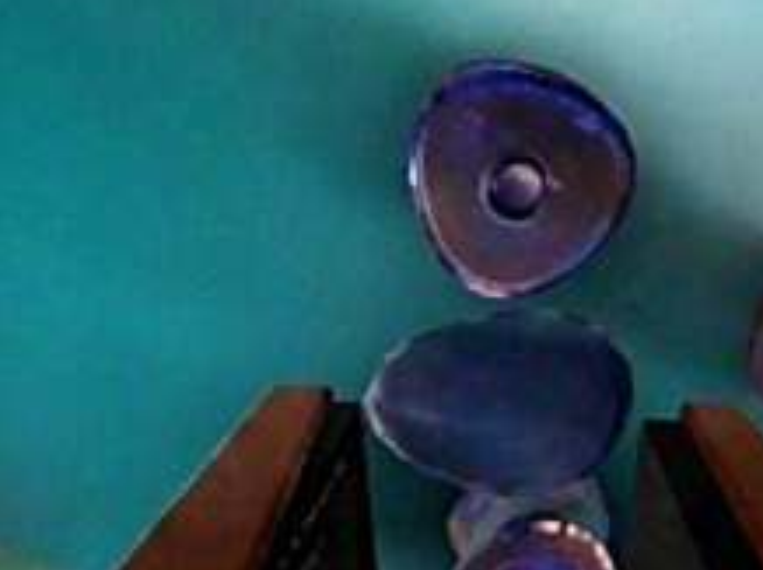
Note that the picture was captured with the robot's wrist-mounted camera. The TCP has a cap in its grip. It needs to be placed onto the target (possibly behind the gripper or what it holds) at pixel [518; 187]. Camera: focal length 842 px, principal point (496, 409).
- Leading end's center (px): (505, 405)
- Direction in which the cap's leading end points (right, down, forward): [0.00, -0.73, 0.69]
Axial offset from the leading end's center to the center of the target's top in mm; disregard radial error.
Can't tell exactly when looking along the axis: roughly 23 to 34 mm. A side view would help.
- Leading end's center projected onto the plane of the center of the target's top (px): (501, 294)
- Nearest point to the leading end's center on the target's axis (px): (528, 261)
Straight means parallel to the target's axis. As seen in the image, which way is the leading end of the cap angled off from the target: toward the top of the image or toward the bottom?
top
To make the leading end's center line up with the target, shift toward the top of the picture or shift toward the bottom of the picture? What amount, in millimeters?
Up, 11.2 mm
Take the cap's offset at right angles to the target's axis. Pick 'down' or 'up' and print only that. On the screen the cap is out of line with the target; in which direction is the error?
down
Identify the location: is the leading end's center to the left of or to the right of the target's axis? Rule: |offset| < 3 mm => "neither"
neither
